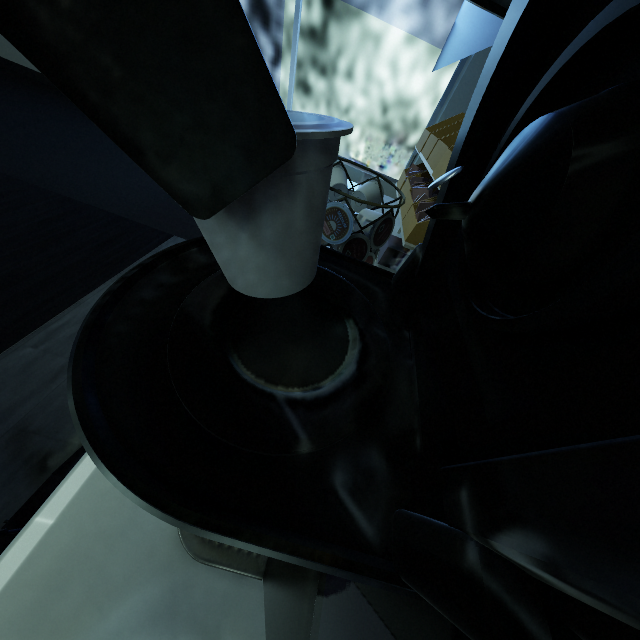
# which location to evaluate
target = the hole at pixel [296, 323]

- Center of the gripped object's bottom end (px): (273, 269)
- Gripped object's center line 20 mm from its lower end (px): (264, 219)
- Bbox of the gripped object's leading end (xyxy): [226, 246, 316, 299]
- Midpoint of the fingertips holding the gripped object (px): (258, 160)
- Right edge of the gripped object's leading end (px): (316, 271)
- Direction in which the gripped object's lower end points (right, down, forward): [-0.06, 0.63, 0.77]
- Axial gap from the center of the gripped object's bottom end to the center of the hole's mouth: 7 mm
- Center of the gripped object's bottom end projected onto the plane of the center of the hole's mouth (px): (272, 281)
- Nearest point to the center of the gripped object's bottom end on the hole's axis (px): (299, 313)
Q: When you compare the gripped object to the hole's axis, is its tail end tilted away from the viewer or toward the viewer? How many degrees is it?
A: Away, 3°
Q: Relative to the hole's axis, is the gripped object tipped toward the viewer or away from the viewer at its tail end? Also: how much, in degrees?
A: Away, 3°
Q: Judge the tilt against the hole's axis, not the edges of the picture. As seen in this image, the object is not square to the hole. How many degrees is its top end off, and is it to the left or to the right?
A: 12 degrees, to the left
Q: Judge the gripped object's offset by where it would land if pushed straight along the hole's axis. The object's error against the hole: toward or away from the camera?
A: Away
